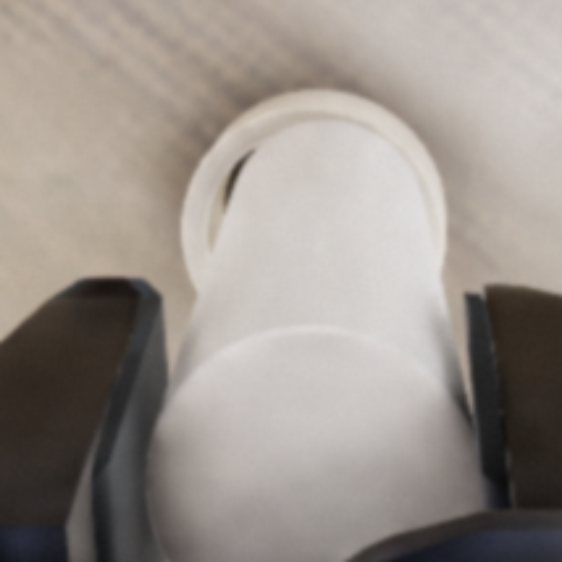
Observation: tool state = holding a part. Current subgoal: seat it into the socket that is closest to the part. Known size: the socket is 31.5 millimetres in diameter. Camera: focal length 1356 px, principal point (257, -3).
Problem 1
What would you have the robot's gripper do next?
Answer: Tilt the part's back end 4° to the left, pivoting on its leading end. Shift the part 1.1 mm to the left and 5.2 mm further from the camera. Then guide it straight in.

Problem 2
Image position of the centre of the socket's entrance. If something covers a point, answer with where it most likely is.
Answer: (310, 237)

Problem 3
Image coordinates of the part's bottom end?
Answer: (326, 214)

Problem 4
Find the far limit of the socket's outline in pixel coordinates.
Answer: (276, 334)

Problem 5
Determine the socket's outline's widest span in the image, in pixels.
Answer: 214

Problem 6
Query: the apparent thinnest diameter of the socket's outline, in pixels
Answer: 204

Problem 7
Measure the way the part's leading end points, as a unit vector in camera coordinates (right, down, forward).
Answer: [0.07, -0.11, 0.99]

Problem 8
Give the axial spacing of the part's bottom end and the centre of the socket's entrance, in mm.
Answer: 3.4

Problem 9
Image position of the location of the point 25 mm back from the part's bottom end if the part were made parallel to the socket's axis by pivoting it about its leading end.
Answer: (309, 264)

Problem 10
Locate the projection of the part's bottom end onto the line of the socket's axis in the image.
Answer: (308, 243)

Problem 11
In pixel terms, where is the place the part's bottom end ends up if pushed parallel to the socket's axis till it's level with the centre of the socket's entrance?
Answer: (328, 209)
